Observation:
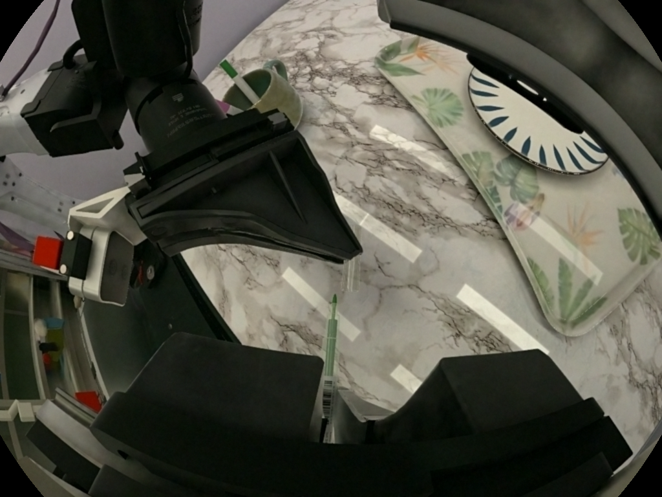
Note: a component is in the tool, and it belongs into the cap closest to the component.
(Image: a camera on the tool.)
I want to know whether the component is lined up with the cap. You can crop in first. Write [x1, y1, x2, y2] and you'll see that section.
[280, 260, 380, 360]
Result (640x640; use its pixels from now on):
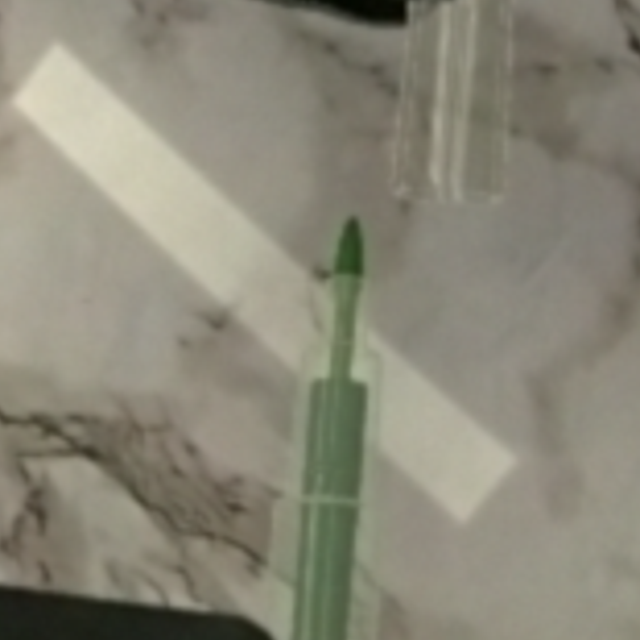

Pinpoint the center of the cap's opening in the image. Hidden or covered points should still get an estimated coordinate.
(447, 195)

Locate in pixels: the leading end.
(353, 215)

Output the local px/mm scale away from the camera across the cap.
1.6

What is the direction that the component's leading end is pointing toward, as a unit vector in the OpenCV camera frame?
[0.08, -0.88, 0.46]

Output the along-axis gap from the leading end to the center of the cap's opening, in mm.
3 mm

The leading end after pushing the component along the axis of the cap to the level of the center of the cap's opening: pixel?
(355, 189)

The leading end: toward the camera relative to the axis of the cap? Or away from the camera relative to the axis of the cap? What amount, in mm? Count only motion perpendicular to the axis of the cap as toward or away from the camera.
Hard to tell from this view: probably between 6 mm toward and 5 mm away. A closer look or another angle would help.

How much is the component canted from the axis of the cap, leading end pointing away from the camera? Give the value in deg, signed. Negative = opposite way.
10

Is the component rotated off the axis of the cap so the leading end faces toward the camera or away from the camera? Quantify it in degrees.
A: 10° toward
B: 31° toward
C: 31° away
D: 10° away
D
